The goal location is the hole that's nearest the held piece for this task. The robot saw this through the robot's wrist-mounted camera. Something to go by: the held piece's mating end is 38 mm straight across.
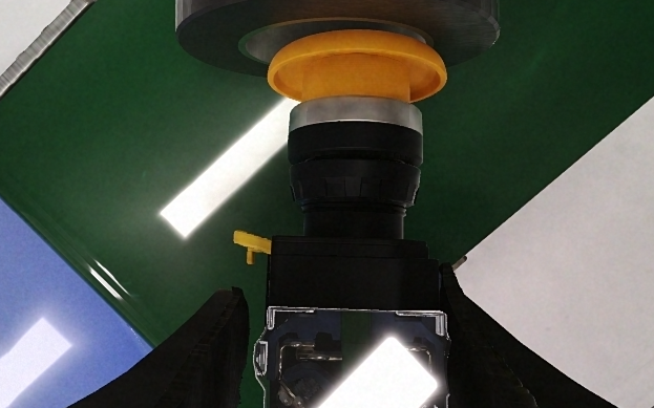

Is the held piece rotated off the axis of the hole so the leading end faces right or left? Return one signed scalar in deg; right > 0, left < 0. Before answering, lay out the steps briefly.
Leading end at (355, 59)
50 mm back along its center line: (352, 295)
If it were straight, that would be at (356, 291)
The difference has a component of 4.1 px left
At about 4.89 px/mm, that's 4.1 / 4.89 = 0.8 mm
Its rear end leans asin(0.8 / 50) = 1° that way, so its leading end points right
=> 1

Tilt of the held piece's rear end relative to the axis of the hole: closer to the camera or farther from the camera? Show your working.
If it were straight, the held piece would be seen about 76° from end-on
It's seen about 68° from end-on
Its rear end leans 76 - 68 = 8° closer to the camera, so its leading end points farther from the camera
=> Closer

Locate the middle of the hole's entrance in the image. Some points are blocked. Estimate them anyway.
(334, 49)

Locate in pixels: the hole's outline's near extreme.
(332, 20)

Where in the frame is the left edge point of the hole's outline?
(246, 50)

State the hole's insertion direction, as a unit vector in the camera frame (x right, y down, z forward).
[0.00, -1.00, 0.06]

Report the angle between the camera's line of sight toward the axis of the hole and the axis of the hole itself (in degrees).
75°

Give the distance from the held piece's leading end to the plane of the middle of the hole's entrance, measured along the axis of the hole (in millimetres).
2.1 mm

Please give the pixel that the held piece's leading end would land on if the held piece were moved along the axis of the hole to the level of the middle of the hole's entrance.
(355, 49)

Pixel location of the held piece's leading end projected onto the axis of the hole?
(334, 58)
